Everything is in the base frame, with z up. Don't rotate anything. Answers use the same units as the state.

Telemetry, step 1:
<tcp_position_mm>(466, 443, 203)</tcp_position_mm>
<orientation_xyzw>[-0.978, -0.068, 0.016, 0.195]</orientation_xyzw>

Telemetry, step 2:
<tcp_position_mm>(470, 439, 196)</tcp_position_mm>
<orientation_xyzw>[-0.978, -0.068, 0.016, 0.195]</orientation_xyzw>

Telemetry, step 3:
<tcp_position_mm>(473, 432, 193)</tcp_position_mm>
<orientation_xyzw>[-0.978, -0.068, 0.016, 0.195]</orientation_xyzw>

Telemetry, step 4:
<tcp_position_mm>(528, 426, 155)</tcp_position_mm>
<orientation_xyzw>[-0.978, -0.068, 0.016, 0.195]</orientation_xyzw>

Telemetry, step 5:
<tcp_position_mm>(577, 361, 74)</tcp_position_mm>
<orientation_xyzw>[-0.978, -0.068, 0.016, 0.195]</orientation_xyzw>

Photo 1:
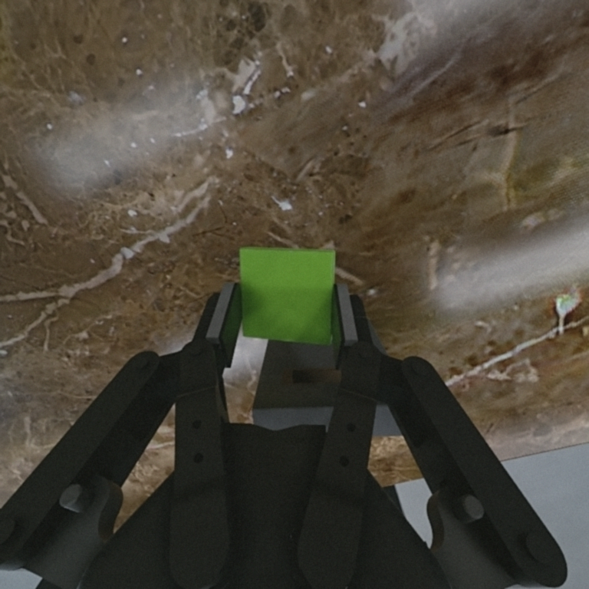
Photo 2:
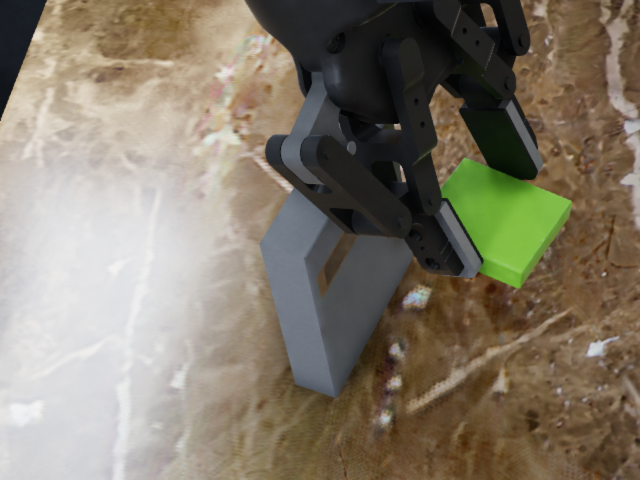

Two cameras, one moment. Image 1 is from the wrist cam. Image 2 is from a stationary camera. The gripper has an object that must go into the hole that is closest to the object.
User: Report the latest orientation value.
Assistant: [-0.978, -0.068, 0.016, 0.195]

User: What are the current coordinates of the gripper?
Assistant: (577, 361, 74)
